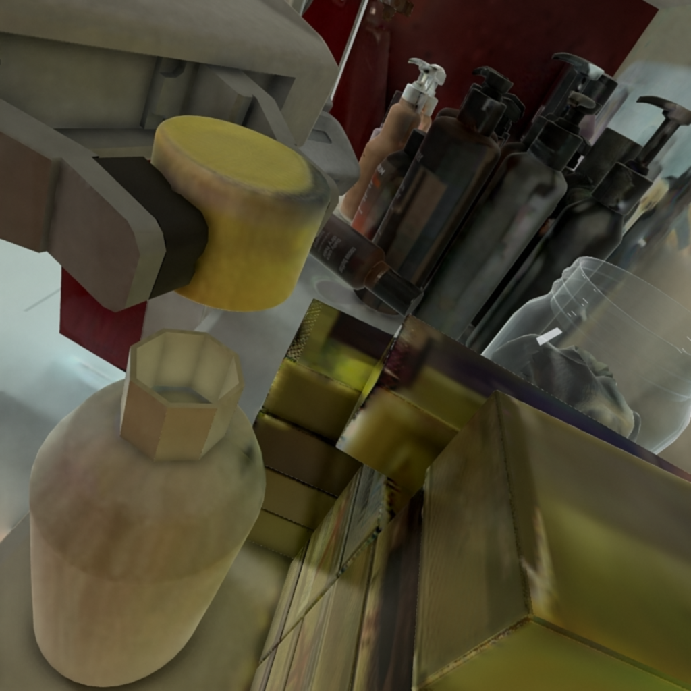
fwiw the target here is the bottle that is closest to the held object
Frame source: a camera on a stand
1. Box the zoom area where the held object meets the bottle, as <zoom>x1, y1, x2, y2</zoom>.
<zoom>0, 50, 380, 430</zoom>
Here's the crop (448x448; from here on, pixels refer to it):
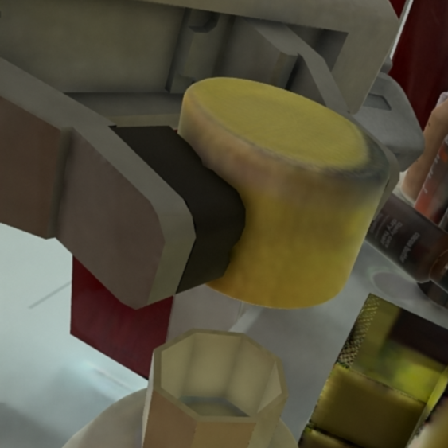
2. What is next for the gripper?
Shift the held object 5 mm toward the camera. Then push it straight on.
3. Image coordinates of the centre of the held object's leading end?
(259, 252)
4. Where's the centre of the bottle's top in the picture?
(222, 372)
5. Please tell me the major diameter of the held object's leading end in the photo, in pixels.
191 px
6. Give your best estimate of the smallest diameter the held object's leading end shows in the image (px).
98 px
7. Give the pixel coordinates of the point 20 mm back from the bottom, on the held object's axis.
(288, 154)
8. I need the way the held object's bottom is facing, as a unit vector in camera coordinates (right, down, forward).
[-0.40, 0.71, 0.58]
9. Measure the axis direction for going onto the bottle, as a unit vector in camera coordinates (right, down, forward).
[-0.39, 0.72, 0.58]
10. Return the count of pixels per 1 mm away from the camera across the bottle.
3.4
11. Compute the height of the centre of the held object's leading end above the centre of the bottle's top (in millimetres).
27 mm
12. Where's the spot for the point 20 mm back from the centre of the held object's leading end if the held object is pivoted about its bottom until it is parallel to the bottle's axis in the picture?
(287, 153)
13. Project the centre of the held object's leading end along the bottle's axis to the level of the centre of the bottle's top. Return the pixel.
(230, 356)
